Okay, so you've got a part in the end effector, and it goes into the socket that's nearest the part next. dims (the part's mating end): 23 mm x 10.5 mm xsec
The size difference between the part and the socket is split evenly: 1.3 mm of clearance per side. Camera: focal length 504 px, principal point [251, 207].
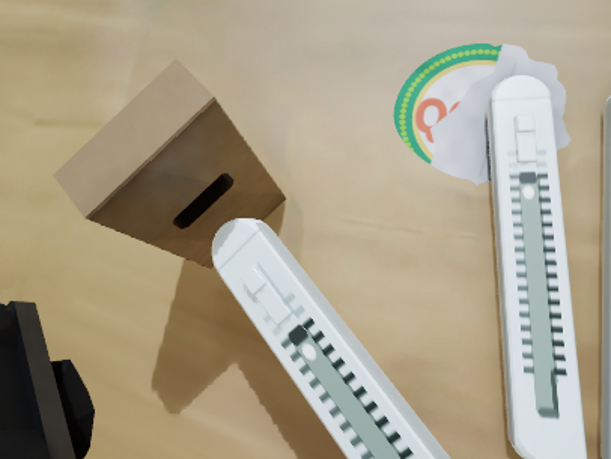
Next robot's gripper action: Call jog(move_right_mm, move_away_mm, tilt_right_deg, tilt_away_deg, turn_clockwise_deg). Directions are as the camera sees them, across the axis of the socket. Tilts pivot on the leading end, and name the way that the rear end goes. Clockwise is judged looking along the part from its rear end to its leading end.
jog(-0.3, -4.9, 5, 1, 18)
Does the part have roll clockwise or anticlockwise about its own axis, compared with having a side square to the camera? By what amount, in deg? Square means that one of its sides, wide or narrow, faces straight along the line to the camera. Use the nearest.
24° anticlockwise
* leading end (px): [227, 226]
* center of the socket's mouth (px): [204, 201]
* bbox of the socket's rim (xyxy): [172, 173, 233, 228]
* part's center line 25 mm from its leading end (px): [268, 283]
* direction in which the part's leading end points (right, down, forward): [-0.57, -0.73, 0.37]
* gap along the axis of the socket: 11 mm
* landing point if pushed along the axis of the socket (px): [208, 205]
